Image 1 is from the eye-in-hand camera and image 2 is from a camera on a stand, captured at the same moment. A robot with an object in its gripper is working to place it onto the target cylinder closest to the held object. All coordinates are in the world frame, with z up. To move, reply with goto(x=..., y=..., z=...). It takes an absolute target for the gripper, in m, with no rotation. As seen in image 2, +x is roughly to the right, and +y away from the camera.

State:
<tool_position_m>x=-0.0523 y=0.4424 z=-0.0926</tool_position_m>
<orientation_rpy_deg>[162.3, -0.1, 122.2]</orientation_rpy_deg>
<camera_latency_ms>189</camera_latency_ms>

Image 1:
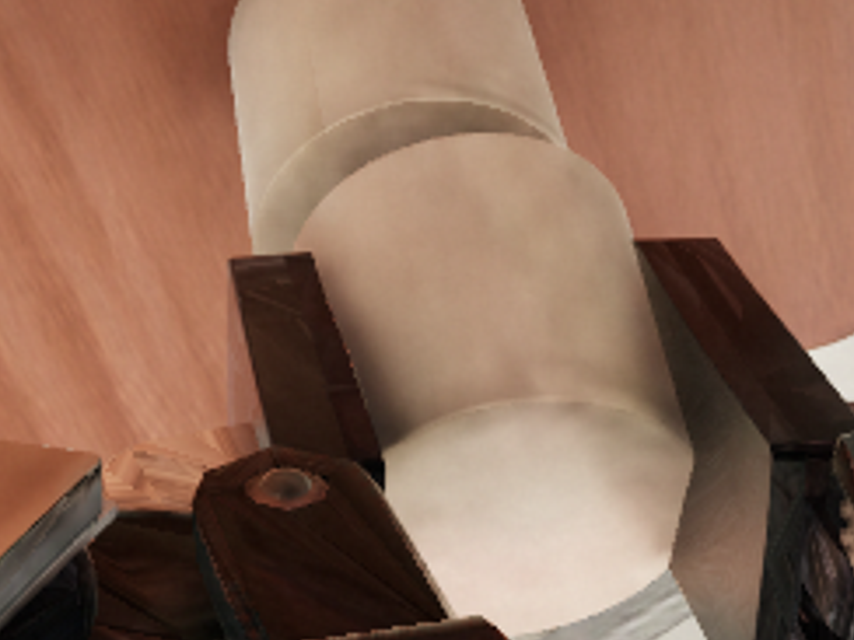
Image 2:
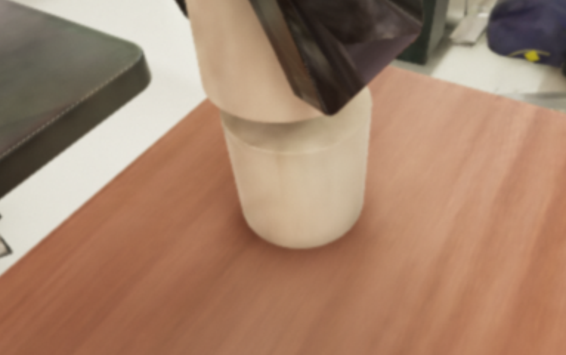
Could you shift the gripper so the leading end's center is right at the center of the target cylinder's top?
goto(x=-0.0503, y=0.4404, z=-0.0969)
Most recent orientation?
[162.3, -0.1, 122.2]
